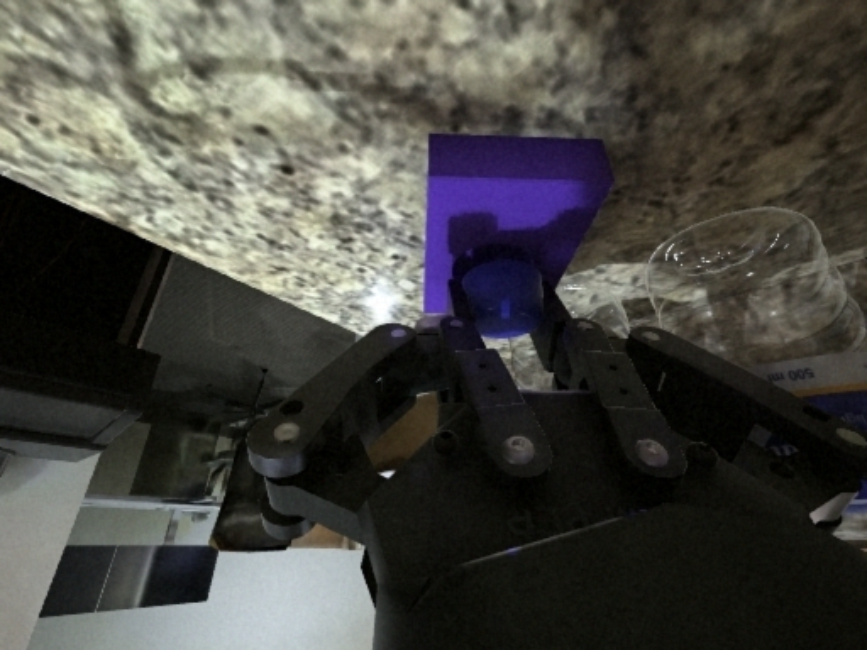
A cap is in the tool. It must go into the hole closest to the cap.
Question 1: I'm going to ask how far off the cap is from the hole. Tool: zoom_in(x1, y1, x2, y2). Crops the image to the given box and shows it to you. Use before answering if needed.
zoom_in(390, 200, 590, 400)
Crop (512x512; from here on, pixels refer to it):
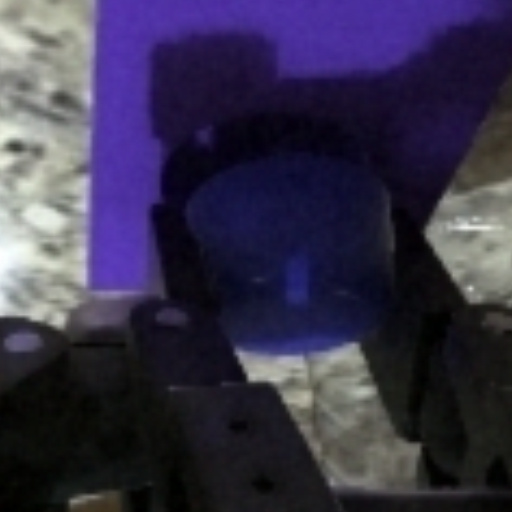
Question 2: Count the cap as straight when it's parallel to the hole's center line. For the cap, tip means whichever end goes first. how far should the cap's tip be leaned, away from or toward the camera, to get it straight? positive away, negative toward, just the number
+3°
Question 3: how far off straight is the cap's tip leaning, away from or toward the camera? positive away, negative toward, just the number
-3°
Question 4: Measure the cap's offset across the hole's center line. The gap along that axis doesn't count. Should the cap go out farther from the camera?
No
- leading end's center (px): (285, 208)
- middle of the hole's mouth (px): (263, 180)
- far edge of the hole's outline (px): (269, 235)
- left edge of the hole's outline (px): (160, 191)
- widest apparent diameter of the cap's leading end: 202 px
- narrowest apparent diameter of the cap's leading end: 102 px
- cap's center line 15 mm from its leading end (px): (291, 294)
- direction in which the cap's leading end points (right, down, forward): [0.00, -0.91, 0.42]
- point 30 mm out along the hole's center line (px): (278, 350)
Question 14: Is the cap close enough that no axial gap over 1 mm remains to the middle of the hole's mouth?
no
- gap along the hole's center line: 4.6 mm
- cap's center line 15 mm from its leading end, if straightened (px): (293, 291)
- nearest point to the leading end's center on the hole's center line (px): (265, 204)
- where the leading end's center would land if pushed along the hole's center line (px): (283, 184)
